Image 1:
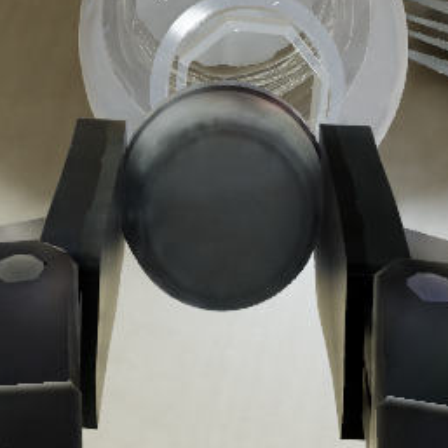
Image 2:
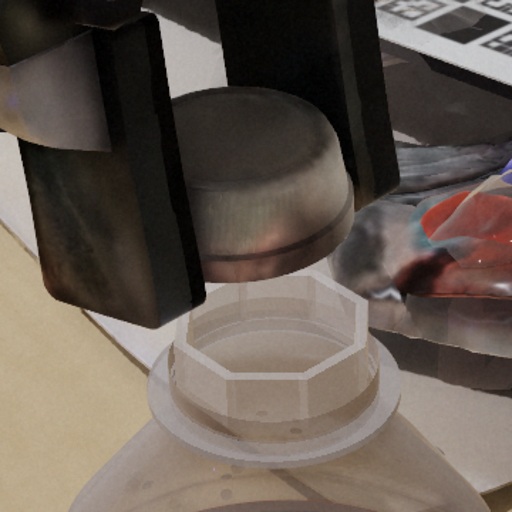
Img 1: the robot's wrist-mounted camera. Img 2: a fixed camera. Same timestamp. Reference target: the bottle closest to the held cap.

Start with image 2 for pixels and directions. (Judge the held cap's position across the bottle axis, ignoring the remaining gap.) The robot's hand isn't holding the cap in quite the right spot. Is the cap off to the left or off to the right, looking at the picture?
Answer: It's off to the left.
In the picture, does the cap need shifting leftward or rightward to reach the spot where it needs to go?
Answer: It needs shifting rightward.
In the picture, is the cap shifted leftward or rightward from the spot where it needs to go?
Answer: It's shifted leftward.
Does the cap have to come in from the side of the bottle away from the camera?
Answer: Yes
